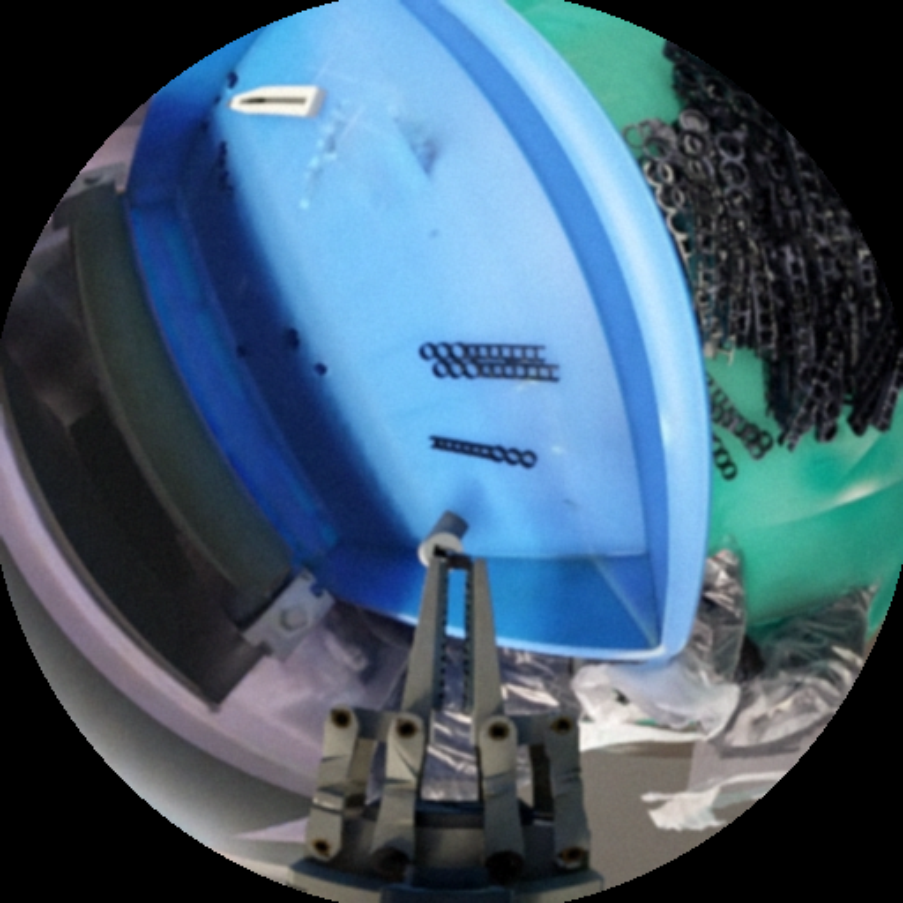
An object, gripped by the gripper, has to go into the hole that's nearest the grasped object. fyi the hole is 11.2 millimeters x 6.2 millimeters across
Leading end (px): (457, 556)
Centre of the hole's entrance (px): (444, 552)
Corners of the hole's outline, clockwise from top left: (436, 544), (454, 550), (452, 560), (433, 555)
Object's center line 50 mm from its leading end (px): (457, 560)
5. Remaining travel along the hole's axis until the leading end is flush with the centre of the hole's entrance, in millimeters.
Unclear when looking along the axis: probably 7 to 27 mm. A look from the side would settle it.
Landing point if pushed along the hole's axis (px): (451, 555)
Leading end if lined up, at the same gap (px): (449, 553)
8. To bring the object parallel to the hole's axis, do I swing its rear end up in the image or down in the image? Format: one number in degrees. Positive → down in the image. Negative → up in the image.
0
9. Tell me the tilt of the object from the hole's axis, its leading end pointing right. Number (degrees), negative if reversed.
10
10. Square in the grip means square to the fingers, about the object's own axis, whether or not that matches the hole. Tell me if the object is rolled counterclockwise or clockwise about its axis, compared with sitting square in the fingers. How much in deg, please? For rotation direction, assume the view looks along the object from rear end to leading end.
Clockwise, 5 degrees
